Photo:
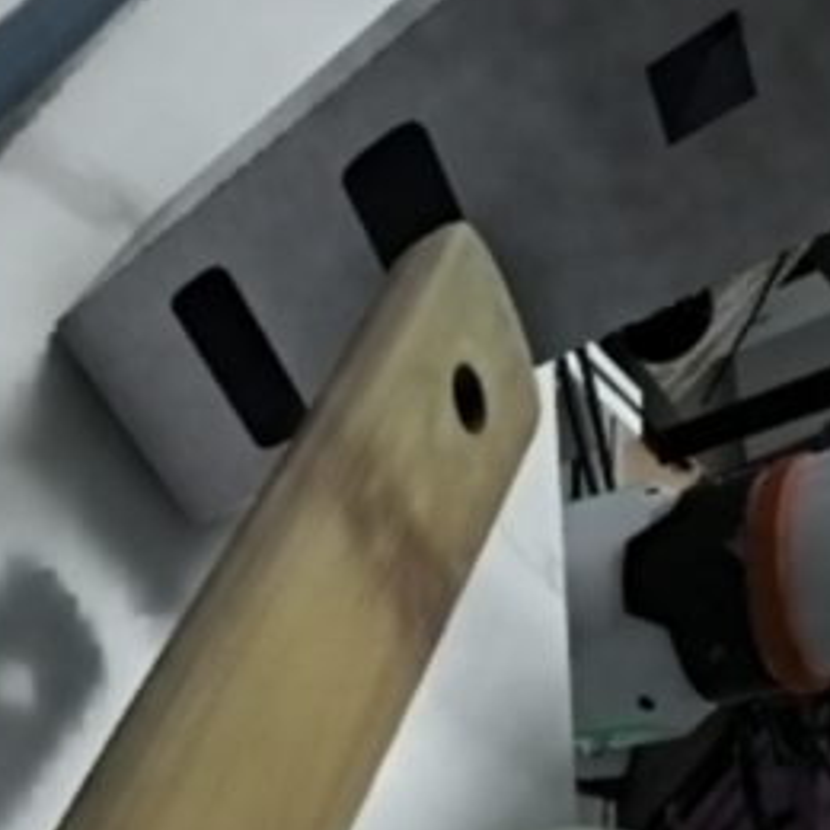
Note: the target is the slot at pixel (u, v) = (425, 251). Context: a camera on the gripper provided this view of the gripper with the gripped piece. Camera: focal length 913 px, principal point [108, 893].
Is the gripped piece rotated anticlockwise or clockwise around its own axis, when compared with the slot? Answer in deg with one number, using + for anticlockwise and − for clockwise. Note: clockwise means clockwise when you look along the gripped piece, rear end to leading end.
-2

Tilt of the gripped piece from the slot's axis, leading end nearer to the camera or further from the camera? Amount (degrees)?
0°

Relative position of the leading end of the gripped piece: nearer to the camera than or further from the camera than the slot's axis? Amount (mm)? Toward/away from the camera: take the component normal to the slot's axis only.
7 mm nearer

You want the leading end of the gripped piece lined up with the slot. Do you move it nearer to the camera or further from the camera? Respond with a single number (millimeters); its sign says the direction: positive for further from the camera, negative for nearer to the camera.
7
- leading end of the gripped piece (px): [481, 318]
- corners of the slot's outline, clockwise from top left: [335, 171], [417, 109], [511, 327], [431, 368]
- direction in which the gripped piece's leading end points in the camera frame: [0.45, -0.79, 0.41]
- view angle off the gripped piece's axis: 29°
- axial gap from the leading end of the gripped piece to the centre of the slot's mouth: 19 mm
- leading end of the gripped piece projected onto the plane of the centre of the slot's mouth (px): [525, 237]
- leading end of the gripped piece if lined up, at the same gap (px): [376, 328]
